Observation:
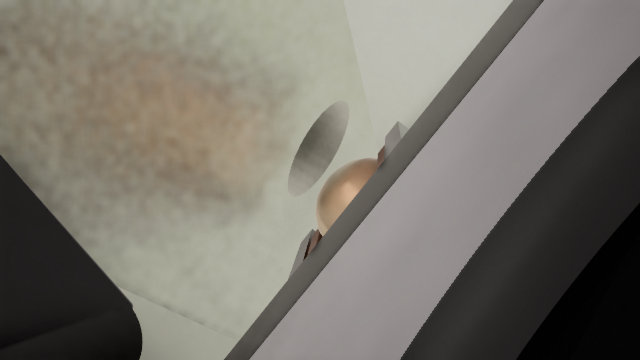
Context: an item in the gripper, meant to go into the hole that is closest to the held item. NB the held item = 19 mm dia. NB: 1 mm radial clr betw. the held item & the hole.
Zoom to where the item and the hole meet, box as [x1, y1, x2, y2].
[200, 90, 410, 300]
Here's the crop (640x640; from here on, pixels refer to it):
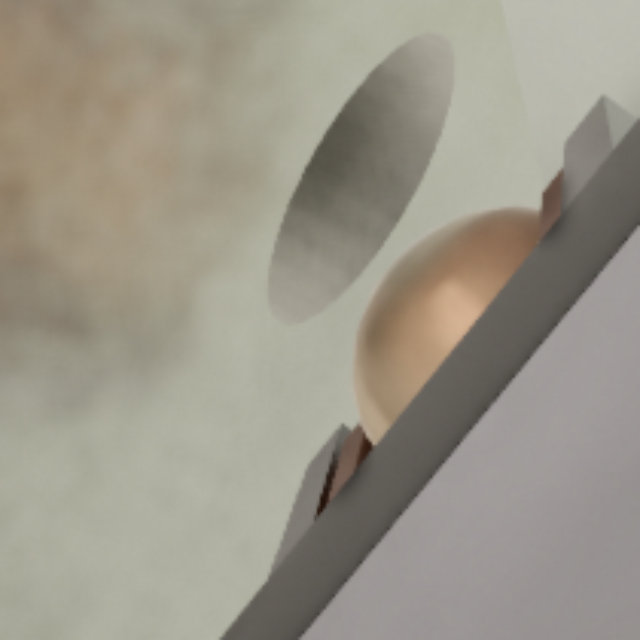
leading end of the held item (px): [404, 263]
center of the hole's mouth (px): [364, 180]
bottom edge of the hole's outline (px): [281, 324]
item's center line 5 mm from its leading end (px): [462, 318]
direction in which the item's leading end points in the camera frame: [-0.68, -0.66, 0.31]
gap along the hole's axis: 7.1 mm
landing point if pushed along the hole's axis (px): [307, 207]
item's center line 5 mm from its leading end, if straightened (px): [474, 303]

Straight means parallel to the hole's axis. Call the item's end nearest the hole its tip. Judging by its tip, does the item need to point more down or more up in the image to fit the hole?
down

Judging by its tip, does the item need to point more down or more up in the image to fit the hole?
down

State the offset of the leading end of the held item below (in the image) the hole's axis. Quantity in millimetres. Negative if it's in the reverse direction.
3.2

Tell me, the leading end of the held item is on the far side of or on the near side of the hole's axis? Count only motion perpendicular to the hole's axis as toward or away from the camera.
near side

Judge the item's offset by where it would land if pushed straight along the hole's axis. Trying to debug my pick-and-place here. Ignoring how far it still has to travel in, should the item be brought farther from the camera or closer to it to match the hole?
Farther

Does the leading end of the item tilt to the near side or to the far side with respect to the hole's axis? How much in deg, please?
1.0° to the far side
